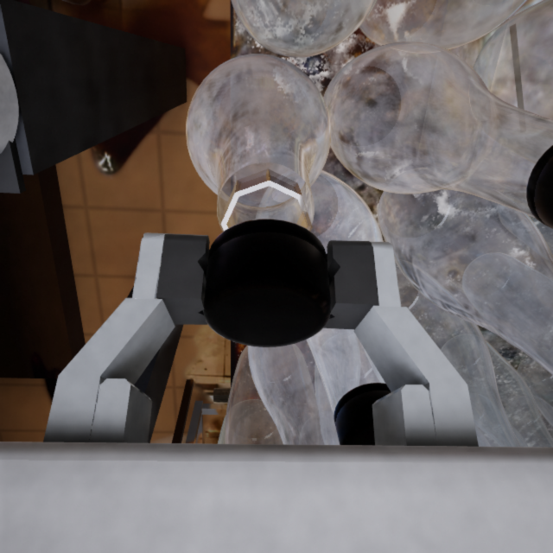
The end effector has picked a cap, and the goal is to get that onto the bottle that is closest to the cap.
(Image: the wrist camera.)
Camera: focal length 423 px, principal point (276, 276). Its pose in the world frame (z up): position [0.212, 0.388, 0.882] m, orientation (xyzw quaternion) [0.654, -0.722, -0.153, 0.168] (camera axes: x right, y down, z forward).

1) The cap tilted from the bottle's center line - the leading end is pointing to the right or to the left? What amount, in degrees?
3 degrees right
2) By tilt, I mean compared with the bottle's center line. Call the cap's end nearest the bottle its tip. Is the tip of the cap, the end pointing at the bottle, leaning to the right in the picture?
Yes
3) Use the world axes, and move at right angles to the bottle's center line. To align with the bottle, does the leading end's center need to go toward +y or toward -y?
-y
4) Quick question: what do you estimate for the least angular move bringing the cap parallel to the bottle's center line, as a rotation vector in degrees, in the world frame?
[4, 26, 0]
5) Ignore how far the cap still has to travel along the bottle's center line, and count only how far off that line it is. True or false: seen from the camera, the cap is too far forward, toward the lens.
False
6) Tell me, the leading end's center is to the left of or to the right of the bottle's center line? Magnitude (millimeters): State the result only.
0.5 mm left
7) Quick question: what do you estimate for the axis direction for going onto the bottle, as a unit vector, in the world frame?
[0.00, 0.00, -1.00]
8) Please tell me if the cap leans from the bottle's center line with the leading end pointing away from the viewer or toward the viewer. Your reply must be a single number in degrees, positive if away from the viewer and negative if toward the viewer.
-26
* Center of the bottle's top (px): (267, 225)
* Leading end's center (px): (267, 260)
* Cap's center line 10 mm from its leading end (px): (267, 292)
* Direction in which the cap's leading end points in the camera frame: [-0.01, -0.79, 0.62]
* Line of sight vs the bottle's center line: 19 degrees
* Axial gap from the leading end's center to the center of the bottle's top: 9.5 mm
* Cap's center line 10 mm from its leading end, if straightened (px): (268, 277)
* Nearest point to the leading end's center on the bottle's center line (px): (267, 238)
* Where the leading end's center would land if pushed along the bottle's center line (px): (266, 246)
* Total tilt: 26 degrees
